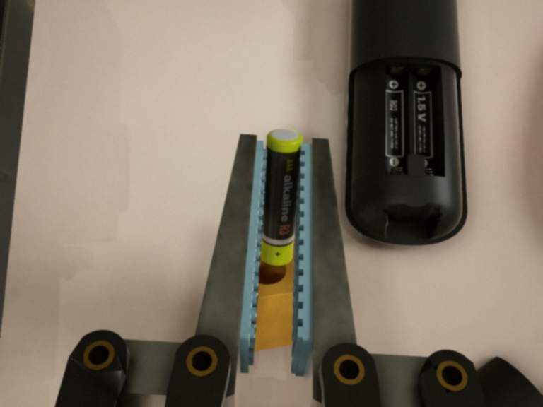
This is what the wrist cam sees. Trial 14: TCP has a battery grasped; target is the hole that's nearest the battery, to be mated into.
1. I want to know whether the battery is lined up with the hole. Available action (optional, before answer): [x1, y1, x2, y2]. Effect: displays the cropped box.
[220, 130, 390, 300]
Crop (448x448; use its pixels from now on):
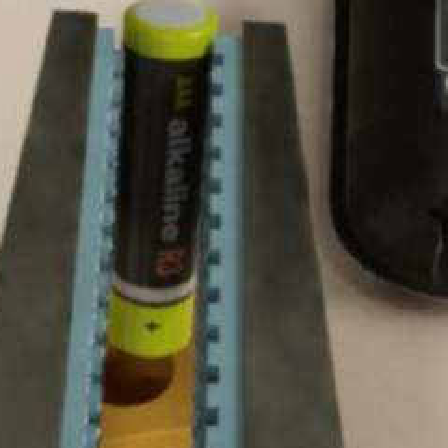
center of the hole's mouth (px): (122, 366)
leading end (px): (148, 341)
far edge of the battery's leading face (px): (149, 317)
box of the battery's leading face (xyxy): [107, 317, 188, 366]
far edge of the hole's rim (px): (125, 327)
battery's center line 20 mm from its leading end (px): (157, 204)
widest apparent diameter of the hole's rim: 105 px
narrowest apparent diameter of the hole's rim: 78 px
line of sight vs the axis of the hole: 42°
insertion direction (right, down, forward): [-0.05, 0.76, 0.65]
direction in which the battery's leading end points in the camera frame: [-0.05, 0.85, 0.52]
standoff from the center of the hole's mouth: 4.6 mm
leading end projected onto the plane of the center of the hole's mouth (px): (146, 366)
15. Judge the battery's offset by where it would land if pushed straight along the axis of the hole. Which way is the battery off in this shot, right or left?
It's off to the right.
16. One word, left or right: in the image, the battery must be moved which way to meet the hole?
left
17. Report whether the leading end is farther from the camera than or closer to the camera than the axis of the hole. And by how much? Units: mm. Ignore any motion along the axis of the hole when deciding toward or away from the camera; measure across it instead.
0.2 mm farther
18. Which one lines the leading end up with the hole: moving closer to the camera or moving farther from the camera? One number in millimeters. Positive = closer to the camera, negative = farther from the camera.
+0.2
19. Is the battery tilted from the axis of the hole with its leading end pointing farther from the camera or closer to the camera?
closer
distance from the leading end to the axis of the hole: 3.0 mm
